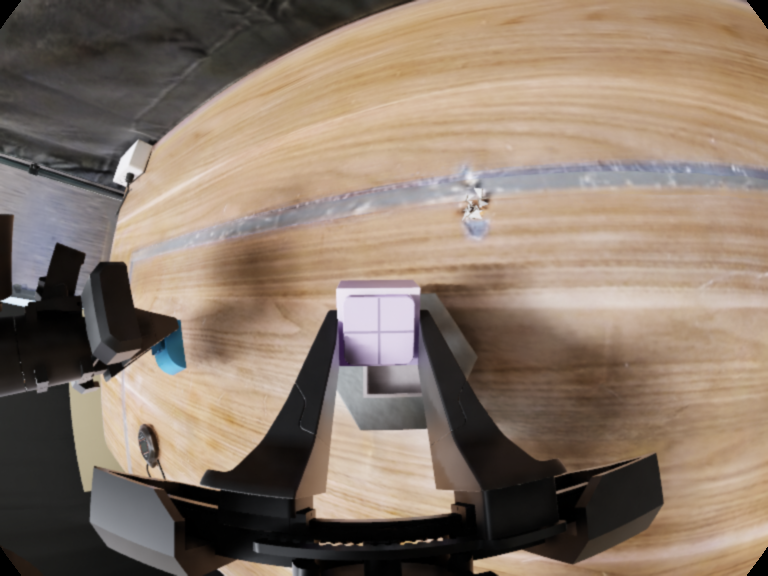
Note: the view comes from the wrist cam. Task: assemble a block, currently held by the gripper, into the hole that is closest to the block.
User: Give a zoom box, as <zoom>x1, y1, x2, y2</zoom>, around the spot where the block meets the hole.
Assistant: <zoom>270, 220, 470, 420</zoom>
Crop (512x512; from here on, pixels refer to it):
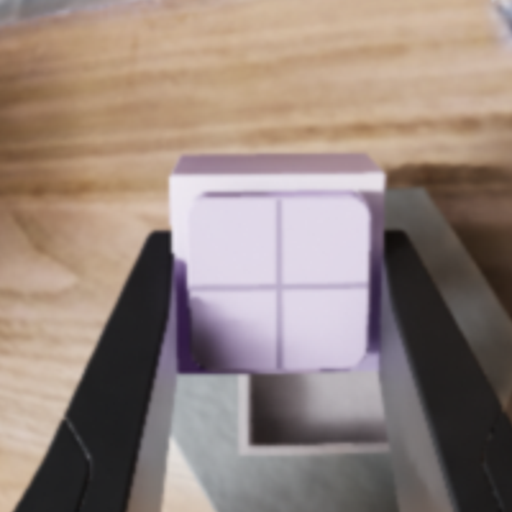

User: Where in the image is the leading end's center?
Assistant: [274, 244]

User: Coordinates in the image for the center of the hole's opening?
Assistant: [332, 360]

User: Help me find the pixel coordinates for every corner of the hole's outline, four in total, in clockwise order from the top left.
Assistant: [246, 278], [412, 274], [420, 441], [248, 446]

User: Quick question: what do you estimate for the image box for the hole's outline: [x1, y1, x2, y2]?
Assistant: [246, 274, 420, 446]

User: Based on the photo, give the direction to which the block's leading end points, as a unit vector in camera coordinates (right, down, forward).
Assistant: [-0.05, -0.18, 0.98]

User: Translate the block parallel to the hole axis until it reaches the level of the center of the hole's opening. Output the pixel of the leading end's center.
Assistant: [278, 275]

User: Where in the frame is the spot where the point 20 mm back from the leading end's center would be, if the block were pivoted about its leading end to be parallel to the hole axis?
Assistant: [269, 213]

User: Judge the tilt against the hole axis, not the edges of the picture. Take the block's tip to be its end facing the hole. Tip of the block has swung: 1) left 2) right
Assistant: 1

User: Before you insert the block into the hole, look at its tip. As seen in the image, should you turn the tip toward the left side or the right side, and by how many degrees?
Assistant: The right side, 4 degrees

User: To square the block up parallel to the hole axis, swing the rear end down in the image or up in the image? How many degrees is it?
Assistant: up, 29°

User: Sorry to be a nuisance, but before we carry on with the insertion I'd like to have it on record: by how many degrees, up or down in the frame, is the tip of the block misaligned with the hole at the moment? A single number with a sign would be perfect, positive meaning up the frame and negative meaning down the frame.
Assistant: +29°

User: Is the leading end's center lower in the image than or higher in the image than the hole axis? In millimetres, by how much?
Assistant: higher, 17.5 mm

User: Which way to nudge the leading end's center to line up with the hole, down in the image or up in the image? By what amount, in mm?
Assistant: down, 17.5 mm
